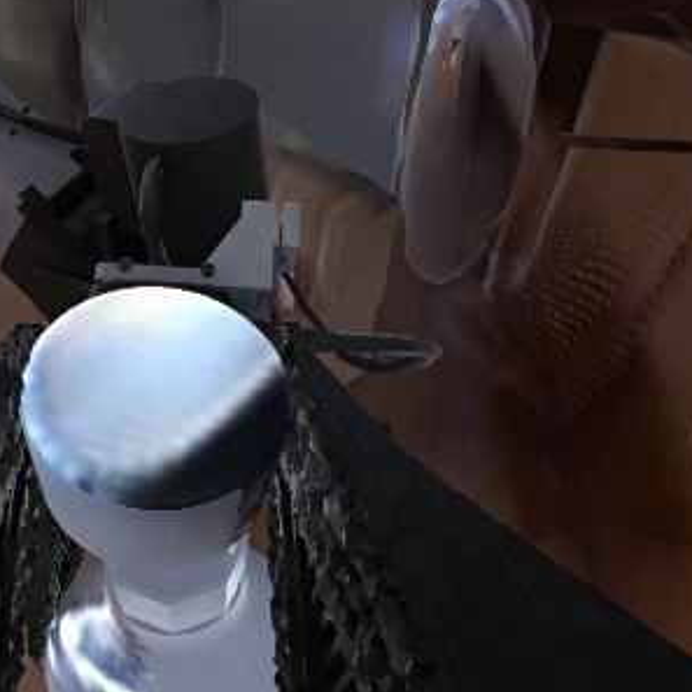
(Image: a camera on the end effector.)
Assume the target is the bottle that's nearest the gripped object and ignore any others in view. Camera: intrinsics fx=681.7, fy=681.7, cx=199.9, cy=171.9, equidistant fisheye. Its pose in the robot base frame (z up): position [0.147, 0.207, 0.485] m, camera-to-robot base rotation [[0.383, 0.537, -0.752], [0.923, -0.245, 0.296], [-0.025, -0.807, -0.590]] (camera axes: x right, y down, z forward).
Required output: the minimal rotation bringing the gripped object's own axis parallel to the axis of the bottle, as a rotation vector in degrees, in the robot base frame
[3, -3, 0]
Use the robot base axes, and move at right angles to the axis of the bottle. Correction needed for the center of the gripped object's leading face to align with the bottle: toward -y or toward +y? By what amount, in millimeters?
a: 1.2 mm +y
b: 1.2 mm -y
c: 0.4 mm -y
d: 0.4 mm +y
a
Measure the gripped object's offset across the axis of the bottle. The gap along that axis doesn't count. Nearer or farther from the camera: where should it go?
farther
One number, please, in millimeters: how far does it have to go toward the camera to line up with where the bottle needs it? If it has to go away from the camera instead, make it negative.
-3.2 mm
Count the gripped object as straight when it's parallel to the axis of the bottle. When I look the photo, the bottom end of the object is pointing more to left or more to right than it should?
left
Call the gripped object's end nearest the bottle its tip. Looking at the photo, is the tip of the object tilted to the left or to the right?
To the left.
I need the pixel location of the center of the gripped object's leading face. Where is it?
[154, 466]
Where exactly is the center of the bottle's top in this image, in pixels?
[168, 534]
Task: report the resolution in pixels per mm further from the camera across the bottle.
4.5
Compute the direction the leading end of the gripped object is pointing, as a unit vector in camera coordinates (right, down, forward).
[-0.05, 0.79, 0.61]
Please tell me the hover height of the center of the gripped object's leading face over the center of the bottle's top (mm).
34.0
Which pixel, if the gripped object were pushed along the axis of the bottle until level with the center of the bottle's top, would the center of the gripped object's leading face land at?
[168, 549]
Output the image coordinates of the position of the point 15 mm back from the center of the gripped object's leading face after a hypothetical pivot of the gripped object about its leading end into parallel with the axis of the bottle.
[145, 412]
